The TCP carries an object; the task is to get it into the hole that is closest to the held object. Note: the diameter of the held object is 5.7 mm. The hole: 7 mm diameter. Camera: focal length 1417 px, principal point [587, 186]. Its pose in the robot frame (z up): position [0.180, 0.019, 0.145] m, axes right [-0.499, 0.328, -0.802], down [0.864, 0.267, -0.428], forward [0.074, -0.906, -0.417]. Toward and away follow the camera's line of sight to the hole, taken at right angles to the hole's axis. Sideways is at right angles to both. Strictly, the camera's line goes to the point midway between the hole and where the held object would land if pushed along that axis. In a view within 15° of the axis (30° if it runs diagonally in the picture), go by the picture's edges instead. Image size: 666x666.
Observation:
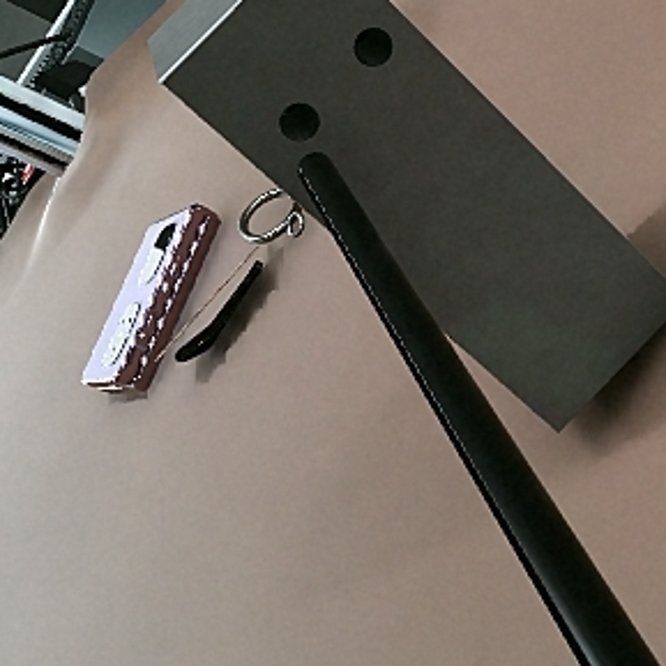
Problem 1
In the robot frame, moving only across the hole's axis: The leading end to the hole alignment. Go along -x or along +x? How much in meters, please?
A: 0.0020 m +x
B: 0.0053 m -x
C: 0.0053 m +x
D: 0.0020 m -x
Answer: D
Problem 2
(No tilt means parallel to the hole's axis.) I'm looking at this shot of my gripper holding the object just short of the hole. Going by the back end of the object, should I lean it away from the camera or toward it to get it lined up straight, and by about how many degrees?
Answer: Toward the camera, 6°
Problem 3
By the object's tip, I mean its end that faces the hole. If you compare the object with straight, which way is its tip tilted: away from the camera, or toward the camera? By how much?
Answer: Toward the camera, 6 degrees
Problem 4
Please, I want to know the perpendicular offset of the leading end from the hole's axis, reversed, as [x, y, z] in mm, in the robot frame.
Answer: [-2.0, 0.0, -0.4]
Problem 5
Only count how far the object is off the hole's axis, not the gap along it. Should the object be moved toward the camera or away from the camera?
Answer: toward the camera
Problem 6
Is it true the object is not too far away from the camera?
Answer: No
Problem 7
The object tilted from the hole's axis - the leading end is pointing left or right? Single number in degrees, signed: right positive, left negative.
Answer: 0
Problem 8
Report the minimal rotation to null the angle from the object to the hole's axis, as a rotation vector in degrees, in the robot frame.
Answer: [6, 0, 3]
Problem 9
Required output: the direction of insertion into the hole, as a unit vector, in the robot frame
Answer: [0.00, -1.00, 0.00]
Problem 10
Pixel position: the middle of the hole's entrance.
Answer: [299, 122]
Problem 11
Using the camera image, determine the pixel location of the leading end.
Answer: [315, 169]
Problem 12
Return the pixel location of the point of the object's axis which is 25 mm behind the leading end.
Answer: [352, 229]
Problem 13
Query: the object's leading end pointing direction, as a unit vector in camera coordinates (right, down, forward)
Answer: [-0.38, -0.36, 0.86]
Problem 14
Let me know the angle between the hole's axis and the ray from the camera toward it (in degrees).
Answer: 15
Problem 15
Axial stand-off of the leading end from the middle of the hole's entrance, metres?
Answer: 0.0263 m
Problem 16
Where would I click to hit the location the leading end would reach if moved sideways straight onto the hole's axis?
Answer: [323, 159]
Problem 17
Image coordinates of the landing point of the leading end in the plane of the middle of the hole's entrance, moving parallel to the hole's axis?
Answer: [292, 131]
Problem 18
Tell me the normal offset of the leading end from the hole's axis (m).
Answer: 0.0020
